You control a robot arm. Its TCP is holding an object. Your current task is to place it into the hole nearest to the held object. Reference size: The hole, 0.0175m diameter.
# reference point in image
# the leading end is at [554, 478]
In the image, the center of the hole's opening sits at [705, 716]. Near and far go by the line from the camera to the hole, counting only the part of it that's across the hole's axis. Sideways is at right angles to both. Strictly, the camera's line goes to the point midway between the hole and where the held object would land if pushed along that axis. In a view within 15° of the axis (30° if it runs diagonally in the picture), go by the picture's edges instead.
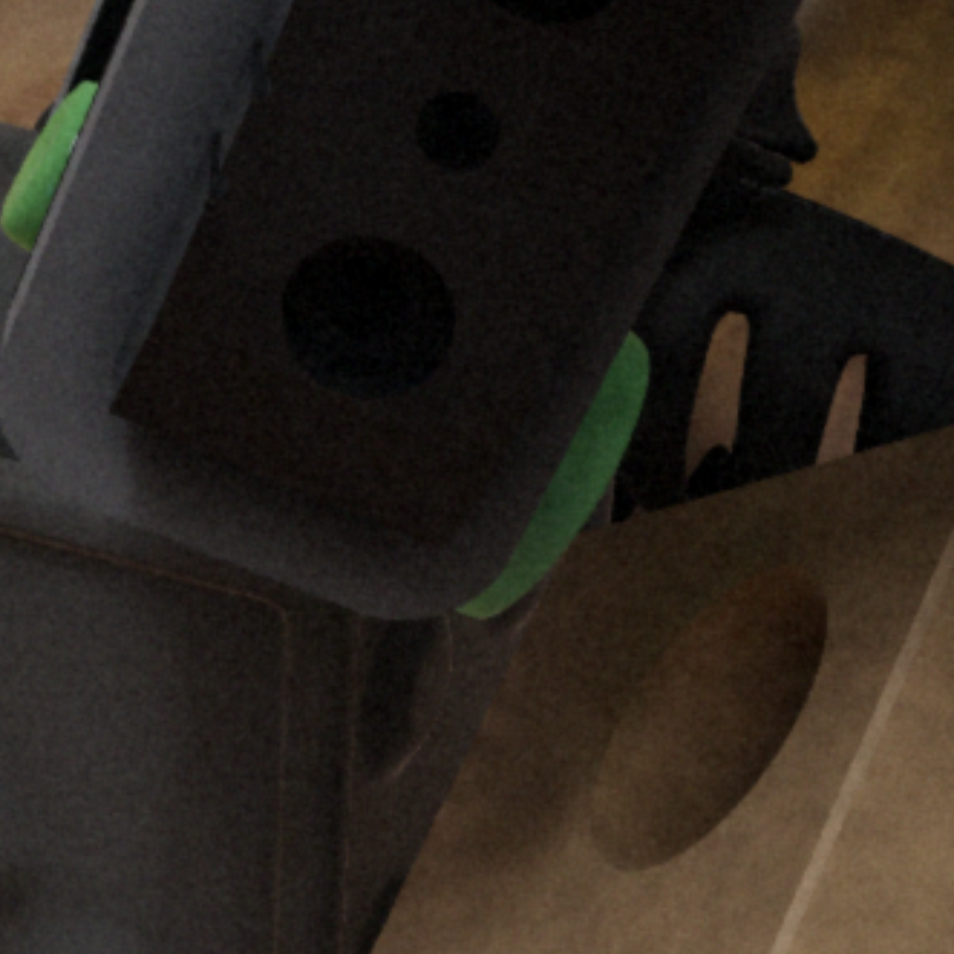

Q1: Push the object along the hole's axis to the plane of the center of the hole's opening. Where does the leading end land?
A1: [741, 613]
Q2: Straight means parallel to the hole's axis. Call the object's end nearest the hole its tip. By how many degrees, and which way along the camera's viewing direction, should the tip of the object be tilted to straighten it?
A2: 3° away from the camera
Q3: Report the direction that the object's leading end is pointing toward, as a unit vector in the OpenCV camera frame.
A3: [0.76, 0.44, 0.48]
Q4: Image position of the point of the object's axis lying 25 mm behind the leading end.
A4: [81, 178]
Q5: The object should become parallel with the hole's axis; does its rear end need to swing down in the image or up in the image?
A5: Up
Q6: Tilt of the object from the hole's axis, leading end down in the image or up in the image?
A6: Up
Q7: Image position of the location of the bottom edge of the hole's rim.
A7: [603, 861]
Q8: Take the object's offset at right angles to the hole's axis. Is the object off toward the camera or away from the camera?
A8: away from the camera
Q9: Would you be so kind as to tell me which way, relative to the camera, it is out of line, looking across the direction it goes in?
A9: Away from the camera
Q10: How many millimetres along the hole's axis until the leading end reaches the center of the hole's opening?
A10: 12 mm
